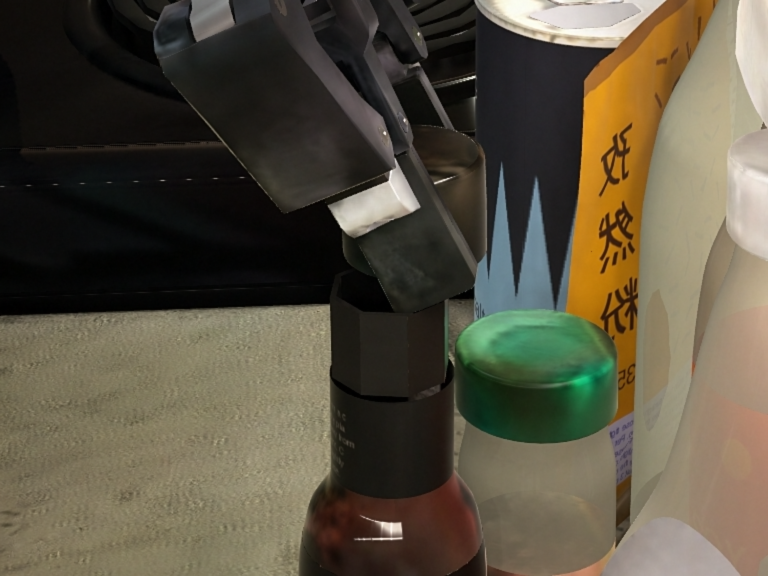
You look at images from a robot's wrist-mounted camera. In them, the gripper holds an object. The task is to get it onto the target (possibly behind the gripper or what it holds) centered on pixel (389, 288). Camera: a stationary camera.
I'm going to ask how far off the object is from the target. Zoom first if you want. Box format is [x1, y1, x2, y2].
[290, 150, 540, 400]
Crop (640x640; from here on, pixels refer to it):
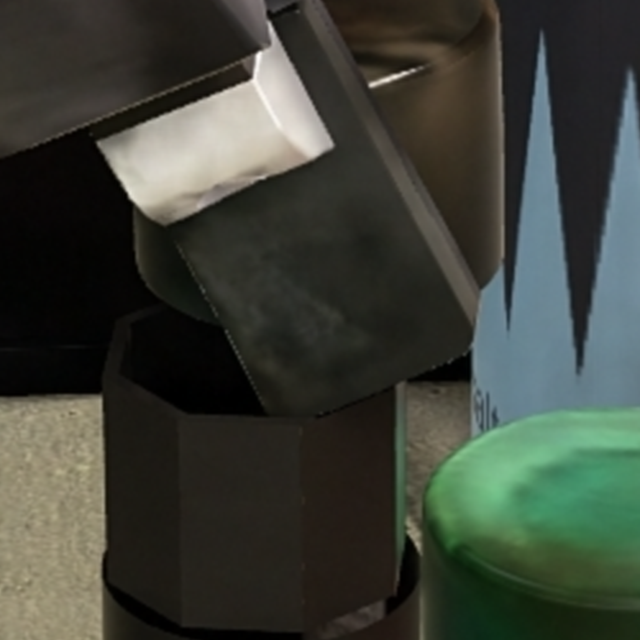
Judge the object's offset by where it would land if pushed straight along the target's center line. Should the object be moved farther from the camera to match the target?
No
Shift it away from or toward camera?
Toward
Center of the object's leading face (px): (320, 254)
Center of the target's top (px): (254, 353)
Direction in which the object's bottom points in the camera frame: [0.03, 0.88, 0.47]
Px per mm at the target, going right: 10.9
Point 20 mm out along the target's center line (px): (252, 158)
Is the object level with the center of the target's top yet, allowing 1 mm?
No
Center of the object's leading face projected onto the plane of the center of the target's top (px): (320, 297)
